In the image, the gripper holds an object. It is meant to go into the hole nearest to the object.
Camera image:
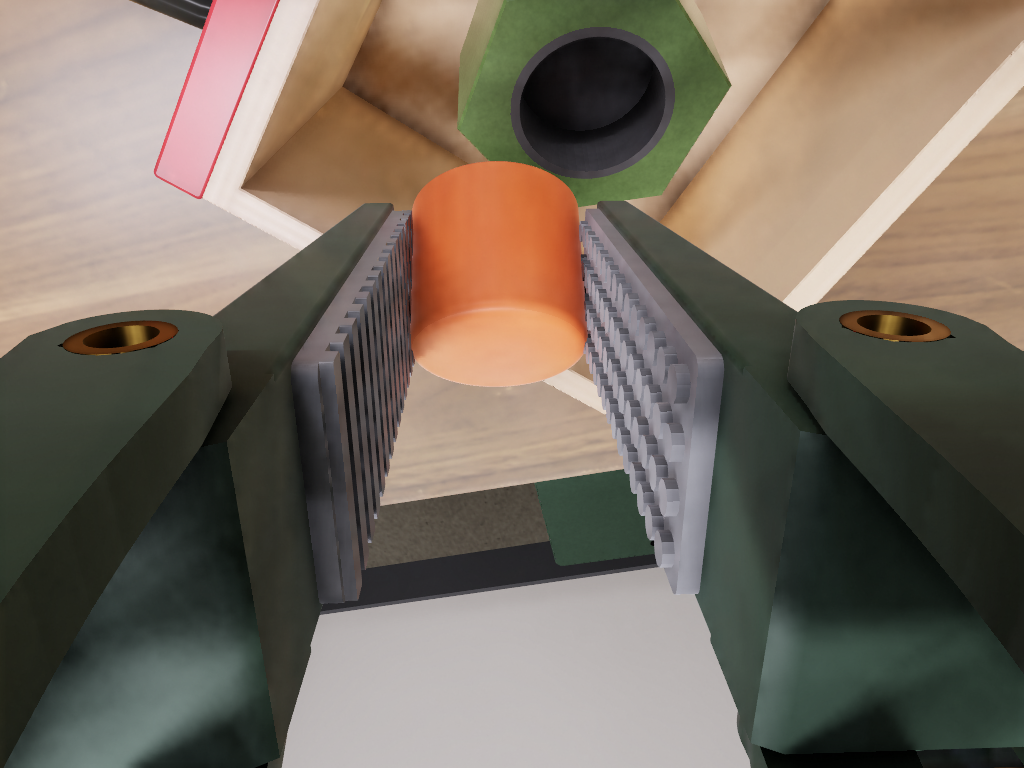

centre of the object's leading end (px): [495, 216]
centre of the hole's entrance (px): [592, 109]
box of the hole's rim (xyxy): [519, 37, 665, 171]
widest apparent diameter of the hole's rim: 149 px
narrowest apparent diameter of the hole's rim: 131 px
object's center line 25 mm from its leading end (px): [498, 351]
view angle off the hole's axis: 31°
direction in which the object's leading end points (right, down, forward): [-0.03, -0.91, 0.41]
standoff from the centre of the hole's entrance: 32.3 mm
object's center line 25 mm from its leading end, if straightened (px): [497, 325]
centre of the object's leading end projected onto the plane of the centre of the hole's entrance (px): [493, 111]
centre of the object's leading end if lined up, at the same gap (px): [610, 213]
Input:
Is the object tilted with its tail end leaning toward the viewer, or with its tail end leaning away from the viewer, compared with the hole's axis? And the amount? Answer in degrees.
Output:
away, 16°
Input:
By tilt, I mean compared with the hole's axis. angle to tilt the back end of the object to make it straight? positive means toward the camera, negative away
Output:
+16°
